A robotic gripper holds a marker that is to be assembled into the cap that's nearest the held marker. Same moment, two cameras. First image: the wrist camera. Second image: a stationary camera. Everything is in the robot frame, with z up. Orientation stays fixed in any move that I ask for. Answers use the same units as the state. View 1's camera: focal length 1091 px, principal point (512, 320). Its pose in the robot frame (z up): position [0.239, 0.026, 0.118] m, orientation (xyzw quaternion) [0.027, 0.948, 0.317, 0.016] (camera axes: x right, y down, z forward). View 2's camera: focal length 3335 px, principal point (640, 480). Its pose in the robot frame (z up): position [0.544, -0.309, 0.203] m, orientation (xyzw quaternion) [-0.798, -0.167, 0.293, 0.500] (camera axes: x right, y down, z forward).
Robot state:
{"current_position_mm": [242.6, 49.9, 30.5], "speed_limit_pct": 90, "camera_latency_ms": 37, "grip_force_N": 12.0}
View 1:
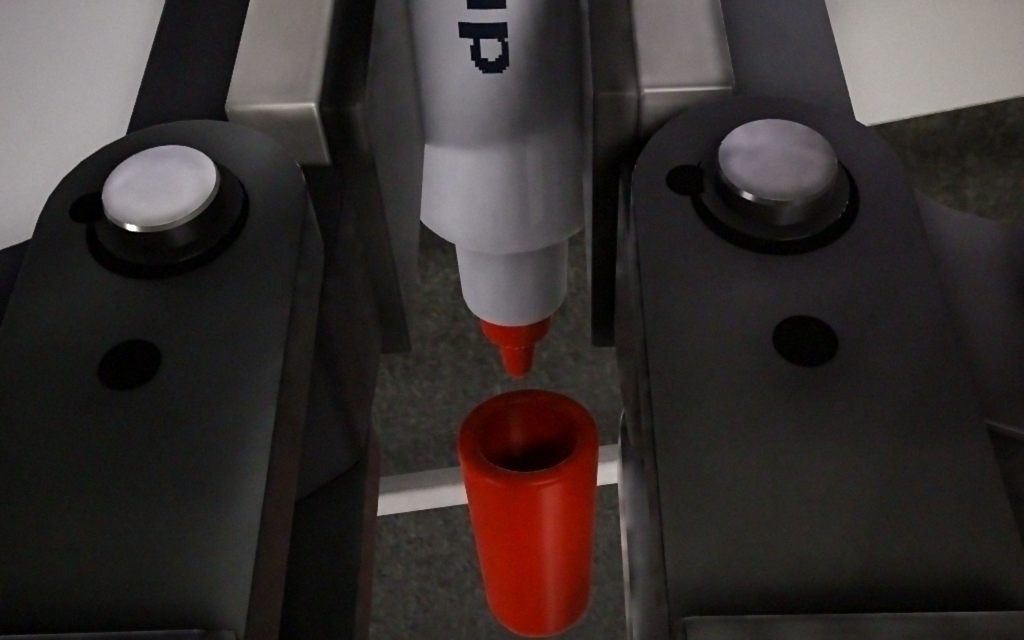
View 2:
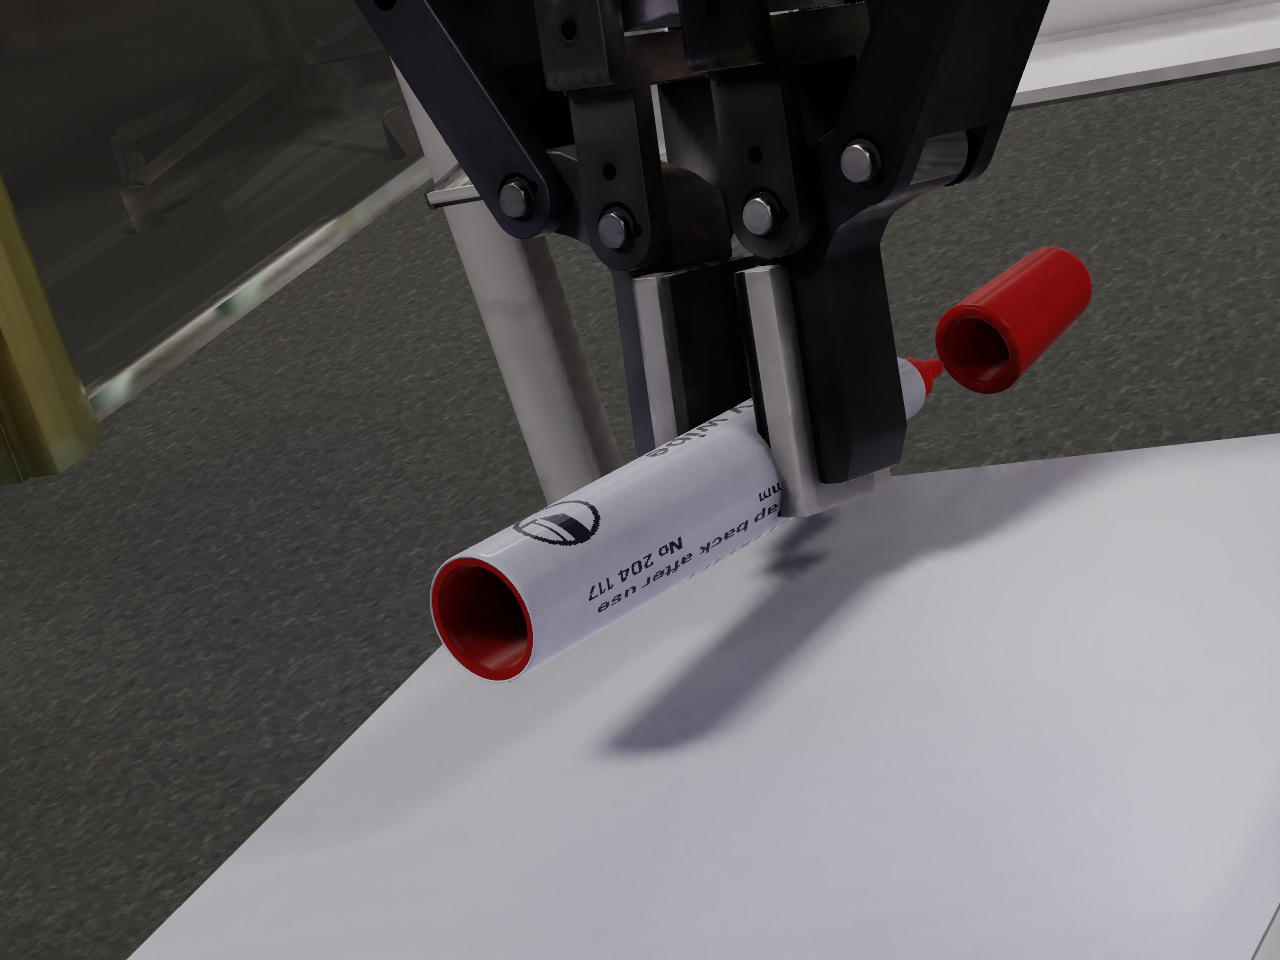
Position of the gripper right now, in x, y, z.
[242.6, 49.9, 30.5]

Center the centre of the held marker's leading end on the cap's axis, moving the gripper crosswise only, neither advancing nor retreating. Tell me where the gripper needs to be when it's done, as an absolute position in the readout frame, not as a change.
[242.3, 49.9, 27.9]

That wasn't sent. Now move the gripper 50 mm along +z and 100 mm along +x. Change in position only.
[100.0, 0.0, 50.0]
